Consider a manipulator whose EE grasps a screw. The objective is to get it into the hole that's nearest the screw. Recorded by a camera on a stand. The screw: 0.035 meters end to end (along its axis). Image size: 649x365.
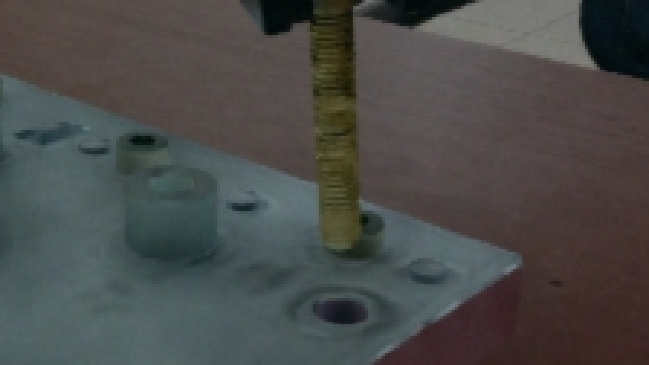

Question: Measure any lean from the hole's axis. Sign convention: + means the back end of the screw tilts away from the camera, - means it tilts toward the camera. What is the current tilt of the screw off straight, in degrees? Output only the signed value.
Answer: -5
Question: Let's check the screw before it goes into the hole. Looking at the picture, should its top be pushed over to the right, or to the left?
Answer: Right
